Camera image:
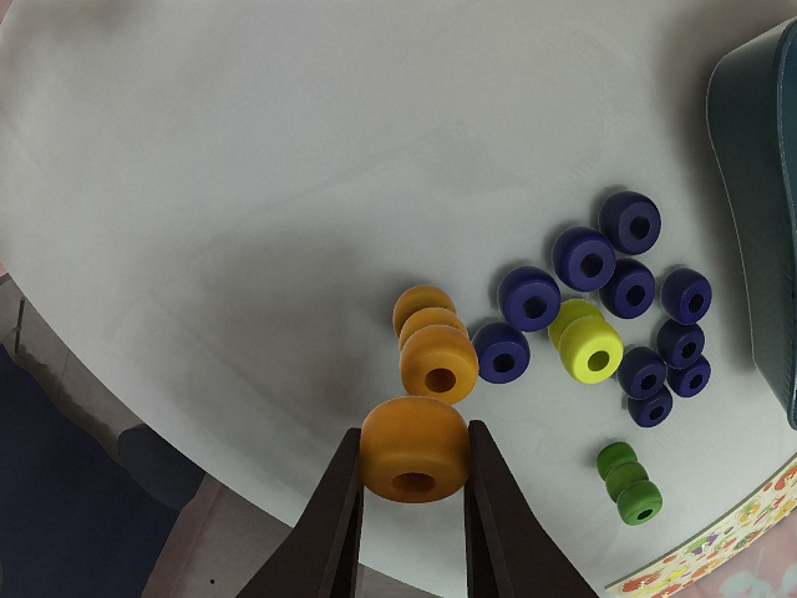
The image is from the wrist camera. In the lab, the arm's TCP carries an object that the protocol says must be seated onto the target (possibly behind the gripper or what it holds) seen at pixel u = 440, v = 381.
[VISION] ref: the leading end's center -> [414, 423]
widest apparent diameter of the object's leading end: 96 px
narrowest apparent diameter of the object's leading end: 58 px
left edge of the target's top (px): [403, 383]
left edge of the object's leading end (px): [366, 424]
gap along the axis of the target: 30.0 mm
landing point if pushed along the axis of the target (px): [414, 361]
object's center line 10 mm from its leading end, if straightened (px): [414, 450]
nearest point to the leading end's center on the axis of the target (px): [445, 444]
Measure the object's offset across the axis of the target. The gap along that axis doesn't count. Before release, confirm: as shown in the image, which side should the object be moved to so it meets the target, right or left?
Right
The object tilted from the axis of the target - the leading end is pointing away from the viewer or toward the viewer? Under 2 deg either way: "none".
toward
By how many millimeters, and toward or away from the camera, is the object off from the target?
8.6 mm toward the camera.
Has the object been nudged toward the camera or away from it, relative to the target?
Toward it
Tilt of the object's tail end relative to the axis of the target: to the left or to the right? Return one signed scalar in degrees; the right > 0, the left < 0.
-1
